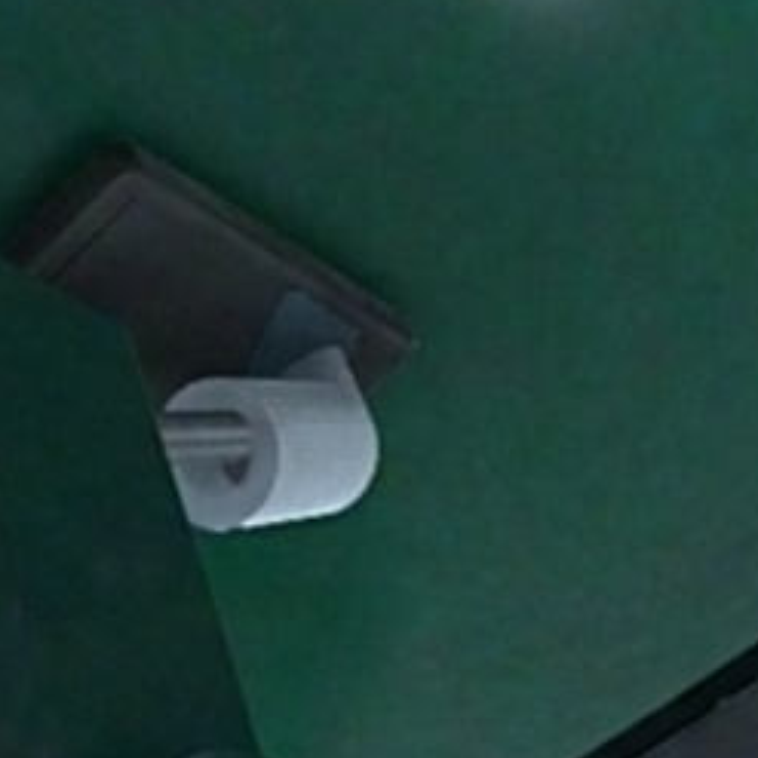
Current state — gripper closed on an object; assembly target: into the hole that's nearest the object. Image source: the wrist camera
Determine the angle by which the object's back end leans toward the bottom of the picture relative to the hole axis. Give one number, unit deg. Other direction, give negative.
0
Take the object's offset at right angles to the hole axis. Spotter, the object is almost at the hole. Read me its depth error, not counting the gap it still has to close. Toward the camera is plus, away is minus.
+3.2 mm
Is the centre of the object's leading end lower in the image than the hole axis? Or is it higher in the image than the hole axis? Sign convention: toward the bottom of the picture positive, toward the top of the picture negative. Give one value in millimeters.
-2.7
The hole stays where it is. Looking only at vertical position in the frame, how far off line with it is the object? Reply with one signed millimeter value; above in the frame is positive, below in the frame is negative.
+2.7 mm
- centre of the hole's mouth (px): [214, 454]
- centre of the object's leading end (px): [229, 435]
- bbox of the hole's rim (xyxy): [178, 411, 251, 496]
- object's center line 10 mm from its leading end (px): [197, 437]
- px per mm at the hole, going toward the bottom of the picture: 6.4
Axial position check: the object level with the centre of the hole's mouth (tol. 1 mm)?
yes
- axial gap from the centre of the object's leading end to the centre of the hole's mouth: 0.4 mm
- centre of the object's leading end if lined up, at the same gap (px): [212, 454]
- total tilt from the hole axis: 1°
